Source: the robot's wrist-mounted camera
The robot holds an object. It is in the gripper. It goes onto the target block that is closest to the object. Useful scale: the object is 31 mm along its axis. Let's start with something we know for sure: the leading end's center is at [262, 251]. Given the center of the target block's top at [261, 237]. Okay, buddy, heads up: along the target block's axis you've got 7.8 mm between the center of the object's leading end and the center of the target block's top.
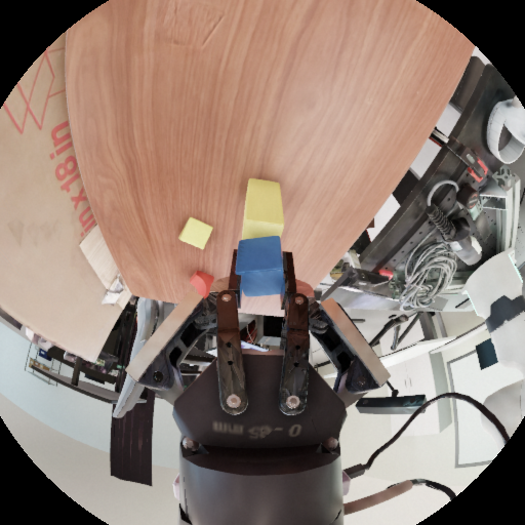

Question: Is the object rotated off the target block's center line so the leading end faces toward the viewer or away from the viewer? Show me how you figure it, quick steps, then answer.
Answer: If it were straight, the object would be seen about 50° from end-on
It's seen about 47° from end-on
Its tail end leans 50 - 47 = 3° toward the viewer, so its leading end points away from the viewer
Answer: away
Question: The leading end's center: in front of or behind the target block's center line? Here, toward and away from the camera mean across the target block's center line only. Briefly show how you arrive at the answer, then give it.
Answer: Leading end at [262, 251], target block at [261, 237]
Gap along the axis ≈ 7.8 mm
Pushed straight on, it lands at [262, 243]
Its miss has a component of 6.5 px away from the viewer
Scale that way ≈ 0.89 px/mm
Offset = 6.5 / 0.89 = 7.3 mm
Answer: behind
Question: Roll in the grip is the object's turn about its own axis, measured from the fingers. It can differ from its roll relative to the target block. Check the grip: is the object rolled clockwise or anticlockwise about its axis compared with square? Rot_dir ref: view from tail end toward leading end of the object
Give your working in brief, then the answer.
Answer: Across its leading end, its midline runs from [242, 253] to [281, 248]
Square in the fingers, that would run from [242, 250] to [281, 252]
So it's rolled about 13° anticlockwise
Answer: anticlockwise
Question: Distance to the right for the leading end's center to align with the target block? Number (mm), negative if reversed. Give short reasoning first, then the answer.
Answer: Leading end at [262, 251], target block at [261, 237]
Gap along the axis ≈ 7.8 mm
Pushed straight on, it lands at [262, 243]
Its miss has a component of 0.4 px to the right
Scale that way ≈ 1.3 px/mm
Offset = 0.4 / 1.3 = 0.3 mm
Answer: -0.3
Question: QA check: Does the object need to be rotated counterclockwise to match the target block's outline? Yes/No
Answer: No
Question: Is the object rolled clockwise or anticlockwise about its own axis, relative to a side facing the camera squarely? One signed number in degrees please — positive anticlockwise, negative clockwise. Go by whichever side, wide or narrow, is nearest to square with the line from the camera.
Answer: +9
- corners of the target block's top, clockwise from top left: [244, 220], [285, 225], [276, 251], [240, 247]
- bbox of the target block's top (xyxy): [240, 220, 285, 251]
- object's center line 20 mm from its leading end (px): [262, 272]
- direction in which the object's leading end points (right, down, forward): [0.00, -0.76, 0.65]
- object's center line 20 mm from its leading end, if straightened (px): [262, 273]
